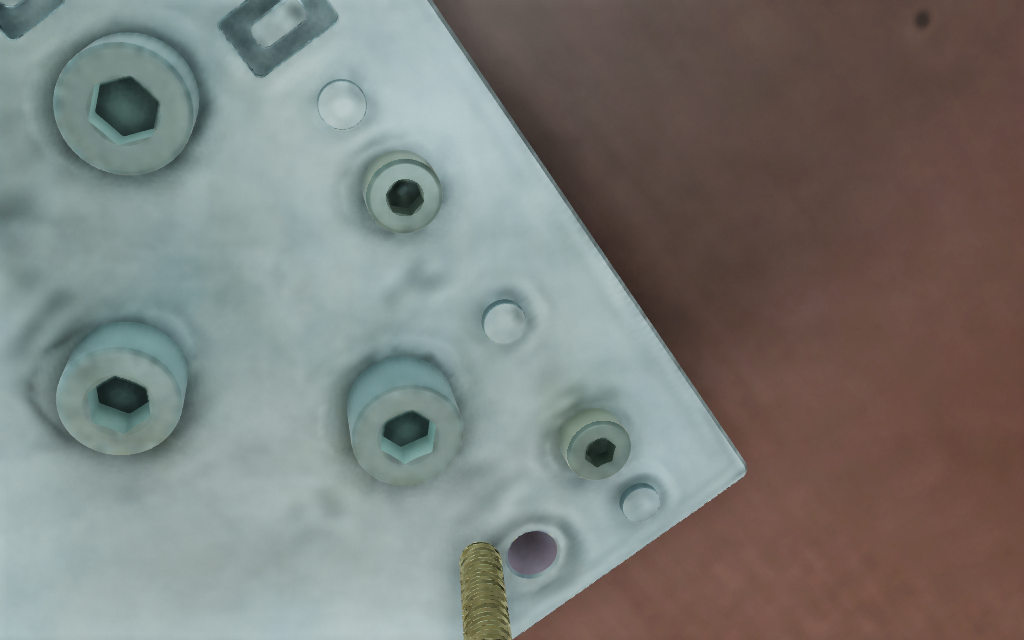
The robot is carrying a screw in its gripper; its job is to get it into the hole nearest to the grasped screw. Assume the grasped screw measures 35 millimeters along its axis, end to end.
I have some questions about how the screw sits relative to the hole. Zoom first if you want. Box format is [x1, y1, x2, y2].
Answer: [360, 330, 670, 640]
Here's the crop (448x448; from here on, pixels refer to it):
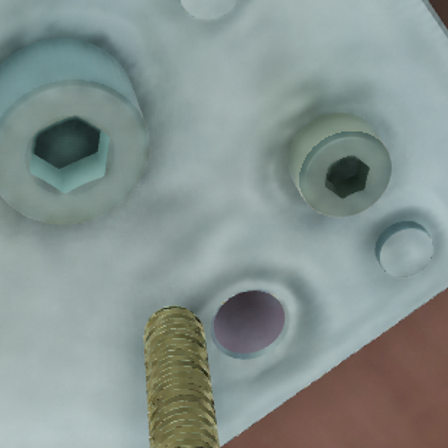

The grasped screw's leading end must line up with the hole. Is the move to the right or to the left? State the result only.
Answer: right

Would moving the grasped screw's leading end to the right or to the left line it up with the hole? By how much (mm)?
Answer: 6 mm right

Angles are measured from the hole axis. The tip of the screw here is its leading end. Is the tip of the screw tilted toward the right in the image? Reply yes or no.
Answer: yes

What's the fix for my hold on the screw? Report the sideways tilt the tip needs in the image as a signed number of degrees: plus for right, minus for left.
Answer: -5.6°

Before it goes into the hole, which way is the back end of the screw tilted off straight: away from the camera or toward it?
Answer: The back end is tilted 7.4° toward the camera.

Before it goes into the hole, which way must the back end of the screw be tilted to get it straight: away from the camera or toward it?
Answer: The back end must be tilted 7.4° away from the camera.

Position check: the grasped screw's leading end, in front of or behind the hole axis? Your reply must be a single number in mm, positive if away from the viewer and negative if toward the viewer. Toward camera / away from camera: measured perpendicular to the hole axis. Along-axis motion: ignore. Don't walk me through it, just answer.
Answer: -9
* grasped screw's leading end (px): (173, 326)
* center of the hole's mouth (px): (250, 324)
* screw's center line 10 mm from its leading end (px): (179, 392)
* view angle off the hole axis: 36.1°
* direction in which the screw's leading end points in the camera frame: [-0.07, -0.28, 0.96]
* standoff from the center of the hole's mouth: 9 mm
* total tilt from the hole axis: 9.3°
